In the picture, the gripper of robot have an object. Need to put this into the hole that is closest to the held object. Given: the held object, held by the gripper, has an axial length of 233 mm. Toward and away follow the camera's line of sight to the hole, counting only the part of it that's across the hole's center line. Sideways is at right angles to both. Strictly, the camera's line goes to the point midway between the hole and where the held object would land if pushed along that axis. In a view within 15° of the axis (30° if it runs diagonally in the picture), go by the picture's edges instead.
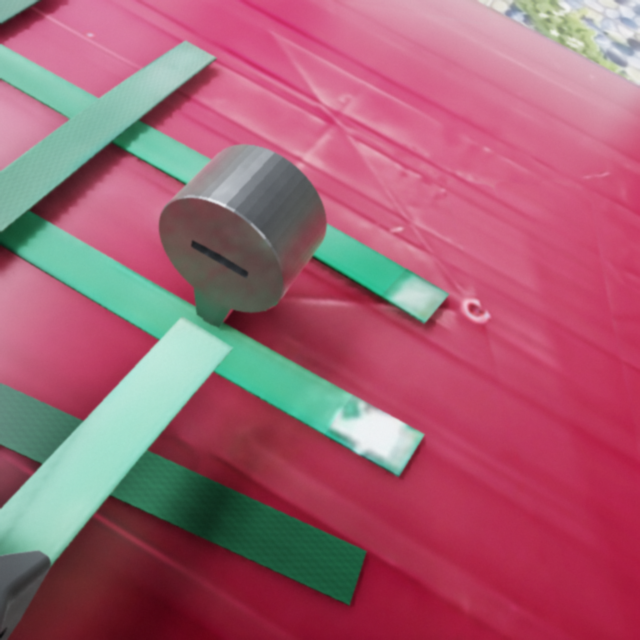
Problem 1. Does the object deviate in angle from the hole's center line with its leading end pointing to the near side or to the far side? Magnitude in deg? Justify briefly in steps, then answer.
If it were straight, the object would be seen about 60° from end-on
It's seen about 55° from end-on
Its tail end leans 60 - 55 = 5° to the near side, so its leading end points to the far side
So: 5° to the far side
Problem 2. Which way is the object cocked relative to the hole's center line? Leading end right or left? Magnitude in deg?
3° right
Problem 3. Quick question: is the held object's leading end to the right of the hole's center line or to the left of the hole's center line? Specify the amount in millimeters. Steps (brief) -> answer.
Leading end at [207, 332], hole at [219, 258]
Gap along the axis ≈ 21.8 mm
Pushed straight in, it lands at [249, 279]
Its miss has a component of 36.3 px right
Scale that way ≈ 3.59 px/mm
Offset = 36.3 / 3.59 = 10.1 mm
So: 10.1 mm right
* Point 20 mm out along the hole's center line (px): [179, 305]
